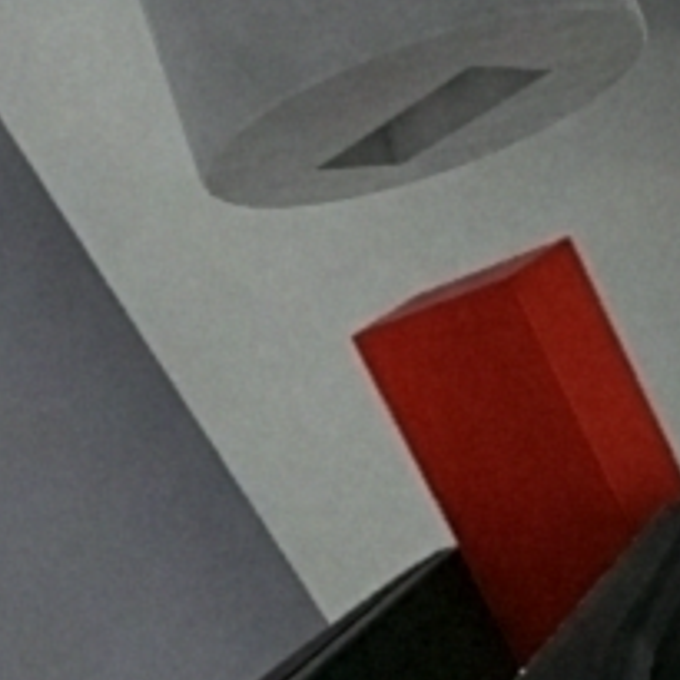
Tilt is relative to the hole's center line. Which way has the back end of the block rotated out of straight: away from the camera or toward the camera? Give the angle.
Away from the camera, 14°

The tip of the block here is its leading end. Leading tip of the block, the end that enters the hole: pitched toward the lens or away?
Toward the lens

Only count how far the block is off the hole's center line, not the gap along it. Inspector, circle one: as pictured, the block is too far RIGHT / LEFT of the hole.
Left

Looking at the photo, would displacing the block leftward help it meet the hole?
No

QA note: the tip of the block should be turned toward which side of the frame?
Right

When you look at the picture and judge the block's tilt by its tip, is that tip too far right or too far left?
The tip is too far left.

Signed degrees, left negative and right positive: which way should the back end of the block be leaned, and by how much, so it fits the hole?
-6°
